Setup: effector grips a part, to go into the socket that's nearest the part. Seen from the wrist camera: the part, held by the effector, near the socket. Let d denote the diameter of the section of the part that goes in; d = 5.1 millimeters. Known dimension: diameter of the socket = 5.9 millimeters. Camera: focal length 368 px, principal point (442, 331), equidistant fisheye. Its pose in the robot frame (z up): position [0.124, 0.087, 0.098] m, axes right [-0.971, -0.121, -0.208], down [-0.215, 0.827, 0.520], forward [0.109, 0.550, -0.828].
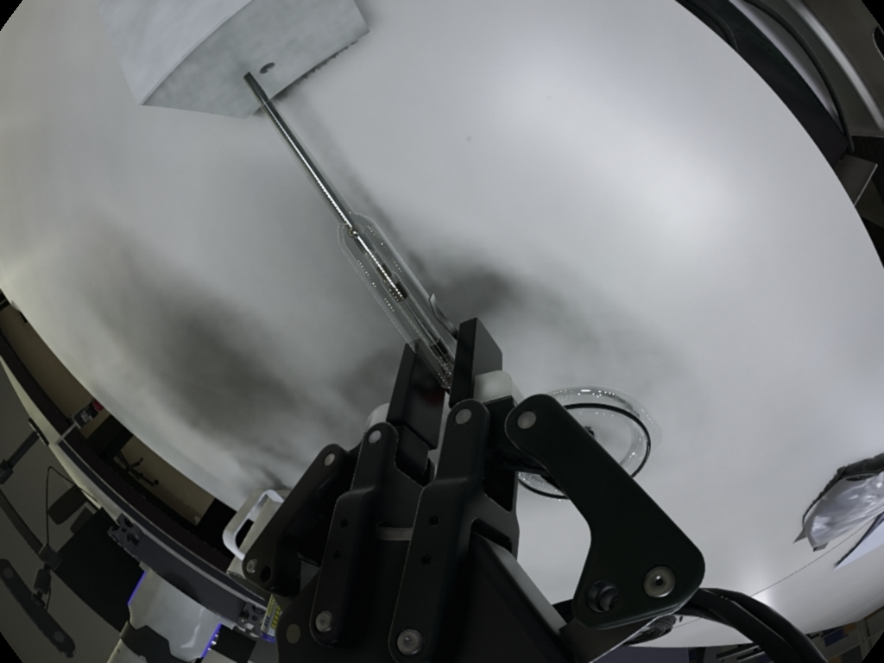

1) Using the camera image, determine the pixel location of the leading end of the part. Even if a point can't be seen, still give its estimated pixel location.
(246, 74)
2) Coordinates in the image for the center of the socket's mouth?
(267, 68)
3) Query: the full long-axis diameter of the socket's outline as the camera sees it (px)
18 px
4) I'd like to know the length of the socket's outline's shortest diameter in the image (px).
7 px
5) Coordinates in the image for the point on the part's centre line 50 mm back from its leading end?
(328, 192)
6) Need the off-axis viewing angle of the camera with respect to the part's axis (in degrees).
65°
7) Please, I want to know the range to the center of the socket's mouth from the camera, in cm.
13.7 cm
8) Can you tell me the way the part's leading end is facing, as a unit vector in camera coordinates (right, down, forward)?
[-0.51, -0.74, -0.43]
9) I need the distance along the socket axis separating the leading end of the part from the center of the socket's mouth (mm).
0.7 mm
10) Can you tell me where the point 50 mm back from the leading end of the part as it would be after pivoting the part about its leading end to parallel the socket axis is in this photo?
(320, 196)
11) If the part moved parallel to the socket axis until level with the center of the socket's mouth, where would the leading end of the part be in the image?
(245, 73)
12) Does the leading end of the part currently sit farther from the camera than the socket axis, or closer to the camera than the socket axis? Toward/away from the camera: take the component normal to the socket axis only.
Closer
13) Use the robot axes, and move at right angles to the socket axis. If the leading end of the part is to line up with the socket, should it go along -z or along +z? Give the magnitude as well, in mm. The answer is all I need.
-z, 8.5 mm
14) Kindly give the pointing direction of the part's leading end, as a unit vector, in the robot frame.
[0.61, -0.79, 0.08]
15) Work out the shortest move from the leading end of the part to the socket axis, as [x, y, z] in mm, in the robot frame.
[-2.4, -1.8, -8.5]
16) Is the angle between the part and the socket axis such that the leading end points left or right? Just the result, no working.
Left
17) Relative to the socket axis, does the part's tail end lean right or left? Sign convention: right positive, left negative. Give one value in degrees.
+3
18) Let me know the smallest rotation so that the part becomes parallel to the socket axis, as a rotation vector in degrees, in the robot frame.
[4, 3, -1]
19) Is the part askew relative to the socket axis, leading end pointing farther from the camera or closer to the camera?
Closer
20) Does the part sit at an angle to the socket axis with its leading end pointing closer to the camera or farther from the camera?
Closer
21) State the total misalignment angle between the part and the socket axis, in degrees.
5°
